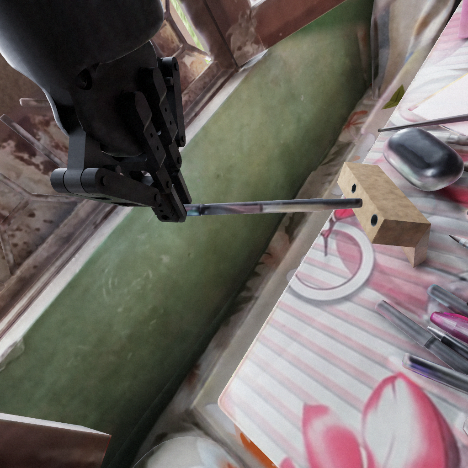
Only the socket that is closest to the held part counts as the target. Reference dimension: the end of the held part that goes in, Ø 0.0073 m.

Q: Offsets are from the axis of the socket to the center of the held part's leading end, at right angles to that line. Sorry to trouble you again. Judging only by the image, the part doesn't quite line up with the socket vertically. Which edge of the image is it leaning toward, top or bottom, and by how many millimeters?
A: Top, 11.0 mm
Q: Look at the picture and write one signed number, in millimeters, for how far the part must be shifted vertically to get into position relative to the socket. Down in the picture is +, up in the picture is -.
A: +11.0 mm
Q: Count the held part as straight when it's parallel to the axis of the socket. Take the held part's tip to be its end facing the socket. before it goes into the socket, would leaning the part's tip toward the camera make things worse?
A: yes
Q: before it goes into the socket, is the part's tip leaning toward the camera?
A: yes
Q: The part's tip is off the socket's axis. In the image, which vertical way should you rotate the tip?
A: Down
